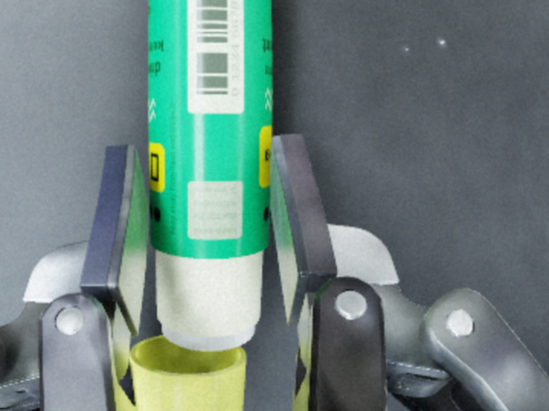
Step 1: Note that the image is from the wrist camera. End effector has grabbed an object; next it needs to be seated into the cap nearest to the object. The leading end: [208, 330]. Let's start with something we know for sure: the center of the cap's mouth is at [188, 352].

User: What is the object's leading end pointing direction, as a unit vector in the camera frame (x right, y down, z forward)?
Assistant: [0.00, 0.99, 0.12]
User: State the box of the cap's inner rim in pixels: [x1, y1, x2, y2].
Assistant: [135, 335, 239, 374]
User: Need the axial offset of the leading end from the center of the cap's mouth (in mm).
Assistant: 5.6 mm
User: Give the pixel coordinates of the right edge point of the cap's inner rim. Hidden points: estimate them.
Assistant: [240, 353]
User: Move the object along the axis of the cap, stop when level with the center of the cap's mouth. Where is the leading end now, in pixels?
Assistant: [207, 349]
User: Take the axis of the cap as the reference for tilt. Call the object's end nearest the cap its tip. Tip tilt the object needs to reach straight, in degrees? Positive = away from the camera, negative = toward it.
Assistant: -7°
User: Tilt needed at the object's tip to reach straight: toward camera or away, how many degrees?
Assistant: Toward, 7°
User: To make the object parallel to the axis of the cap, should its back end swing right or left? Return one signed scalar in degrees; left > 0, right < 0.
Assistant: -1
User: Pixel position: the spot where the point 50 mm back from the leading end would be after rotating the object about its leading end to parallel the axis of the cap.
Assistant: [211, 141]
